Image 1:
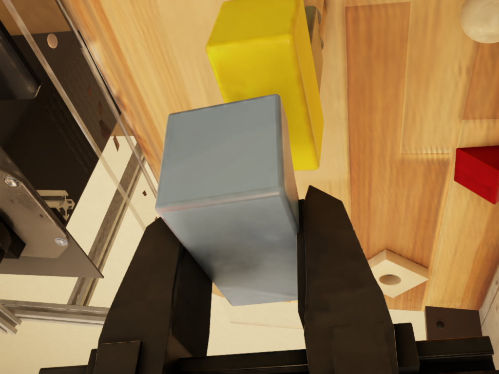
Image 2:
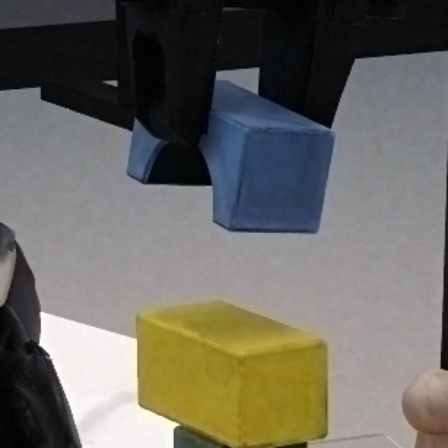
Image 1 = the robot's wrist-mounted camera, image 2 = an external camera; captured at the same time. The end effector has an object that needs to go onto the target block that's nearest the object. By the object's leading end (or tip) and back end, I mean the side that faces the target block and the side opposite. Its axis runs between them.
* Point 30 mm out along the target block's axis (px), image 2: (228, 219)
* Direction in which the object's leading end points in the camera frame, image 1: [0.00, -0.82, 0.57]
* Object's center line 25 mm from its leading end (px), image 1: (252, 247)
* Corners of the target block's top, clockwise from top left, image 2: (133, 310), (220, 298), (330, 339), (239, 352)
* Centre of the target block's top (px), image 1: (267, 116)
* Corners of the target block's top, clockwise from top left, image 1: (202, 47), (293, 36), (319, 172), (248, 174)
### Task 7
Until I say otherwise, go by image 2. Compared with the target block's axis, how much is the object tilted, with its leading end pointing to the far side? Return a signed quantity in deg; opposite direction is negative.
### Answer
2
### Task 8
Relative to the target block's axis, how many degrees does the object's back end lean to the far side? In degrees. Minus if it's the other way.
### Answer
-2
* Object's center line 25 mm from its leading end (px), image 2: (234, 118)
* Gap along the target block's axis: 33 mm
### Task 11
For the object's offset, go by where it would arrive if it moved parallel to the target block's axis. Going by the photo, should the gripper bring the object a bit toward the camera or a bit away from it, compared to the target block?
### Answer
A bit toward the camera, 7 mm.
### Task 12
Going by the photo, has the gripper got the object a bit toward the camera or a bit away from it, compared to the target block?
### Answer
A bit away from the camera, 7 mm.
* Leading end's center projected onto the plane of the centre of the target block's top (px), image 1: (267, 99)
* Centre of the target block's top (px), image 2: (229, 324)
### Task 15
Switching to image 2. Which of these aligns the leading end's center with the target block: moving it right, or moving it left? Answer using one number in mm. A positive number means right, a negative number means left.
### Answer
2
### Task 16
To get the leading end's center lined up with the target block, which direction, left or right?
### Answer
Right
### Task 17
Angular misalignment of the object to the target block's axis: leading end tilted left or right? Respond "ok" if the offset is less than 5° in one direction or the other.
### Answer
Left
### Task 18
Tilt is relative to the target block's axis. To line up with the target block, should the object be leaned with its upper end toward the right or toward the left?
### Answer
Its upper end should be leaned toward the left.
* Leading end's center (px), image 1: (252, 171)
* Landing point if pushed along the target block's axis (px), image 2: (221, 318)
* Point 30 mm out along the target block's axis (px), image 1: (254, 181)
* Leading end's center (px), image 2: (220, 204)
